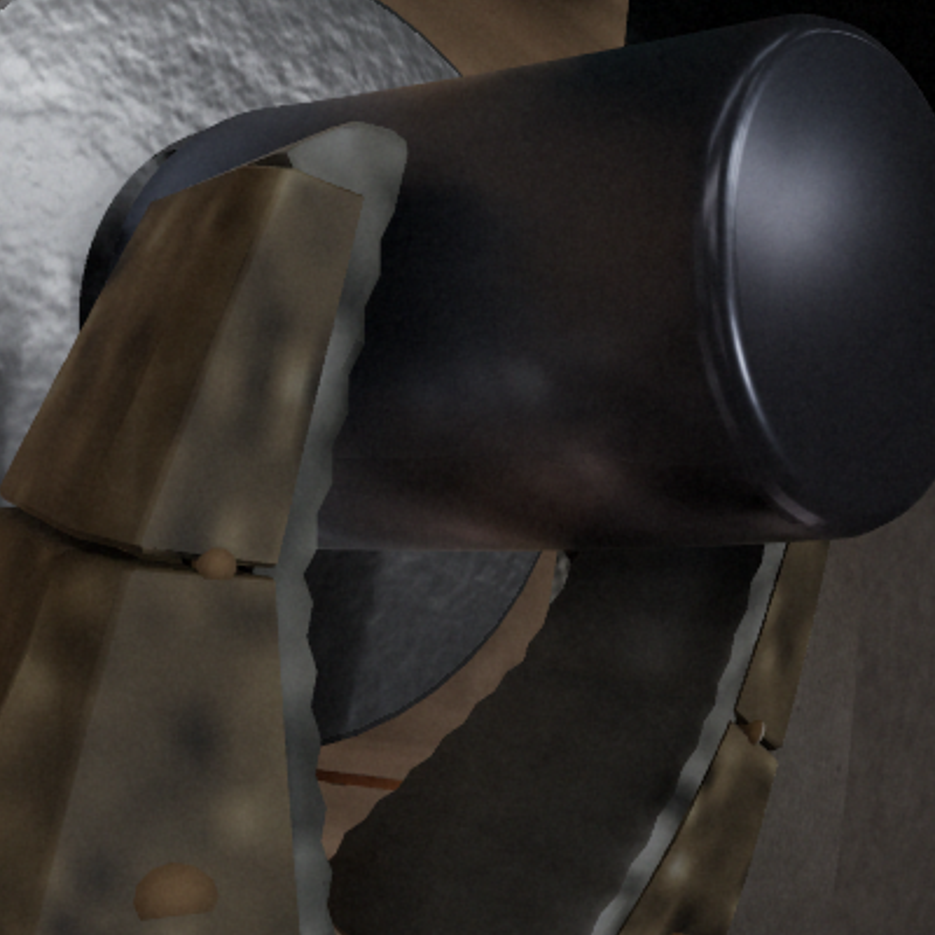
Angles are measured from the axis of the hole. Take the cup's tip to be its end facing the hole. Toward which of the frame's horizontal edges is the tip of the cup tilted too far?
Toward the top edge
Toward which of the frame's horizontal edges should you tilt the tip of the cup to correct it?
Toward the bottom edge
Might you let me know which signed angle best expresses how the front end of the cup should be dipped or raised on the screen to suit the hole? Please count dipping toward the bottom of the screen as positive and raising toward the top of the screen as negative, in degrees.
+4°
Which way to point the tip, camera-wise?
Toward the camera.
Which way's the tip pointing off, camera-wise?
Away from the camera.
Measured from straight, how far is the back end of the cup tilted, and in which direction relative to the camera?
5°, toward the camera
